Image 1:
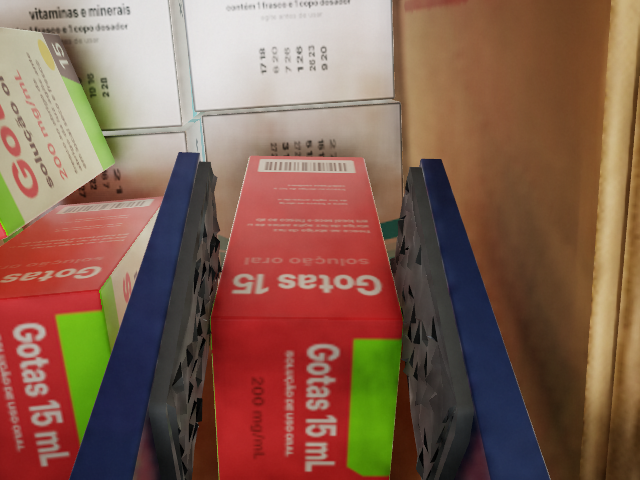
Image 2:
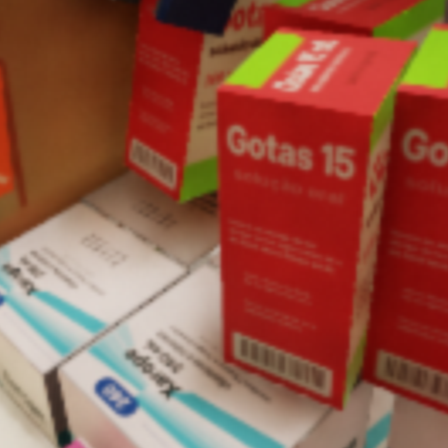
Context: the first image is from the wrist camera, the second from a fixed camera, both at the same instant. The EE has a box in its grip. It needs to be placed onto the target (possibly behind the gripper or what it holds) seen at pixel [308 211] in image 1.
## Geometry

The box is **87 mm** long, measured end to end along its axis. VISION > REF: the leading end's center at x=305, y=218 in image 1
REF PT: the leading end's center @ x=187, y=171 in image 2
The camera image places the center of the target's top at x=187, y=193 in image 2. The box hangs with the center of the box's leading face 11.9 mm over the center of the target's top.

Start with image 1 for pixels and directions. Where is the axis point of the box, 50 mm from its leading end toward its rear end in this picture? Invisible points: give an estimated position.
x=305, y=304

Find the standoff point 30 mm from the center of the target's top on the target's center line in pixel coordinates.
x=315, y=234

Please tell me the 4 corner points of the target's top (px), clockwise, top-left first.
x=199, y=114, x=401, y=100, x=407, y=299, x=220, y=315

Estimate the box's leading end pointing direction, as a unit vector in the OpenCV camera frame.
[-0.02, -0.43, 0.90]

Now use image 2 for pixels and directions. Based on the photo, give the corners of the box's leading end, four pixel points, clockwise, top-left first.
x=123, y=164, x=194, y=143, x=253, y=177, x=179, y=203

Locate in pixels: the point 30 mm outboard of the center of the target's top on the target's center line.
x=183, y=130

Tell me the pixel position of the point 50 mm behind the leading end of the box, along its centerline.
x=205, y=52

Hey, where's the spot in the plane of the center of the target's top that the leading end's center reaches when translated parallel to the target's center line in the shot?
x=188, y=195

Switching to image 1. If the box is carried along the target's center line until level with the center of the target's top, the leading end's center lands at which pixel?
x=303, y=210

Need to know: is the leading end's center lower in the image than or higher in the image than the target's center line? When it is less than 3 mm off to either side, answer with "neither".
neither

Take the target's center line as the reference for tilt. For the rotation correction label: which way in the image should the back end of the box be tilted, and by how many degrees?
Right, 3°

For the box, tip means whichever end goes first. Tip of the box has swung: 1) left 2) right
2

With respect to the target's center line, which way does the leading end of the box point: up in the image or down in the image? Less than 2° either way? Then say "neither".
Up

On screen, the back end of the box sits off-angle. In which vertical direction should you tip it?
Up

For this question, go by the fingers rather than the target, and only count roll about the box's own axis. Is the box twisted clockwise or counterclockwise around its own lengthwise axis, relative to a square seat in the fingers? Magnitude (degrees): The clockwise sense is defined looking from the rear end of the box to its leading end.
Counterclockwise, 1°

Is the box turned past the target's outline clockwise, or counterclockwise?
clockwise

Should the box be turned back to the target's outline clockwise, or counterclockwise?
counterclockwise

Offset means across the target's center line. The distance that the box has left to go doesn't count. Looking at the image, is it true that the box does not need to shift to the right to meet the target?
No

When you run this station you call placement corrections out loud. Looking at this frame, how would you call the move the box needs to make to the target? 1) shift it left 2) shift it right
2

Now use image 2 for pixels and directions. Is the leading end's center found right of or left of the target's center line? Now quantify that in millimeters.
Right, 0.7 mm
